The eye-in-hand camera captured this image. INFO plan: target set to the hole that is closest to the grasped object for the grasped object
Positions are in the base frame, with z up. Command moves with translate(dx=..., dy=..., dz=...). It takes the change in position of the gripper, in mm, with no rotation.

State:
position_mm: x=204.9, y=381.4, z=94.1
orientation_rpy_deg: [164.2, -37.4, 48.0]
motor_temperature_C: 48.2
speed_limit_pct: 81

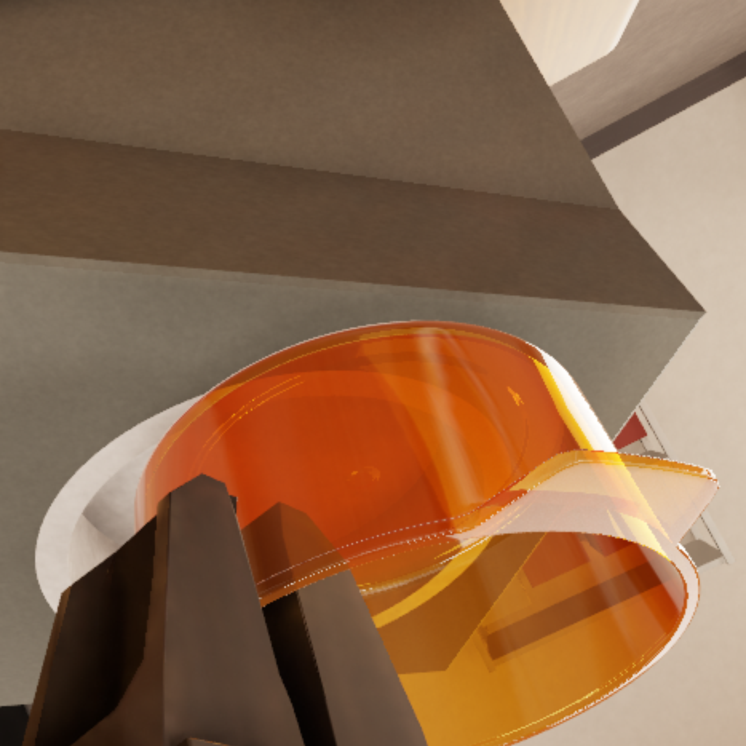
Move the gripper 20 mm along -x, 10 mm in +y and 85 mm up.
translate(dx=-20.0, dy=10.0, dz=85.0)
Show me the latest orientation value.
[164.2, -37.4, 48.0]
